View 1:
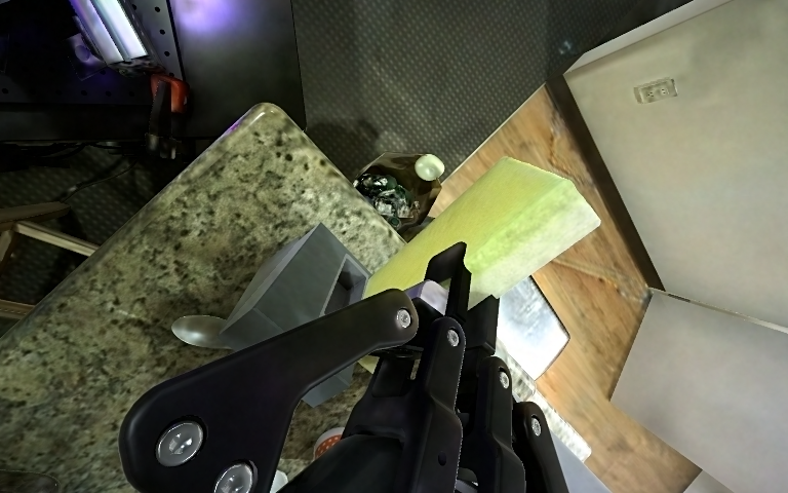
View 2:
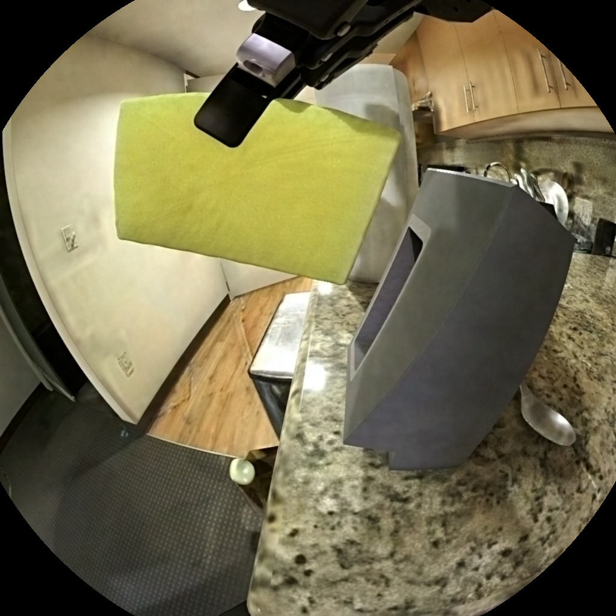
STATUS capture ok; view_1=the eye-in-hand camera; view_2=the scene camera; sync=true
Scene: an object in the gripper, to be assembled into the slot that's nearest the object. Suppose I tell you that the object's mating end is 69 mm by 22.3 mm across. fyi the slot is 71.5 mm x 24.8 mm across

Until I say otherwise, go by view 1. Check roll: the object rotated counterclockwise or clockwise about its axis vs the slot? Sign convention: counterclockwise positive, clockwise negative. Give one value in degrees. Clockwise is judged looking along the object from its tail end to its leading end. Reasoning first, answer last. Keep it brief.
Across its leading end, its midline runs from [358, 311] to [385, 333]
Matched to the slot, that would run from [358, 311] to [385, 332]
So it's rolled about 2° clockwise
So: -2

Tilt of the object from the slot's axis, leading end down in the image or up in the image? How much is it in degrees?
6° down

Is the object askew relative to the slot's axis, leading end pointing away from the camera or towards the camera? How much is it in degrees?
3° away

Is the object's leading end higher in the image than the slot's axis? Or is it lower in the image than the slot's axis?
lower

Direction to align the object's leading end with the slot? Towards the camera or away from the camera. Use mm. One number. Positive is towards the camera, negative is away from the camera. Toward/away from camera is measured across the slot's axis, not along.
-29.3

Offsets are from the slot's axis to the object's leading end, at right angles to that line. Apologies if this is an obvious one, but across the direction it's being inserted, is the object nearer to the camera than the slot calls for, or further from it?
nearer
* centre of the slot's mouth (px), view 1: [348, 292]
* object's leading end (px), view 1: [372, 322]
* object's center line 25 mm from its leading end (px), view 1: [402, 297]
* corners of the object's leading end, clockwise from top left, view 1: [366, 280], [389, 299], [379, 382], [345, 357]
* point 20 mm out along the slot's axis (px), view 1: [369, 277]
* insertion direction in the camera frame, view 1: [-0.78, 0.56, 0.30]
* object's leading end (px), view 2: [370, 209]
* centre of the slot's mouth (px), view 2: [382, 304]
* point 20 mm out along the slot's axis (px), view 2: [341, 291]
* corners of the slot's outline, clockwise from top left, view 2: [408, 225], [424, 243], [354, 373], [354, 341]
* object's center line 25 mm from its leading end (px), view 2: [312, 192]
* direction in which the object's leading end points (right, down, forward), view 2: [0.97, 0.21, 0.13]
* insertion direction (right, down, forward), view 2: [0.96, 0.29, 0.03]
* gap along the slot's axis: 19.5 mm
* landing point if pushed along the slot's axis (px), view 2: [411, 225]
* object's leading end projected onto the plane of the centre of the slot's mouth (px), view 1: [347, 337]
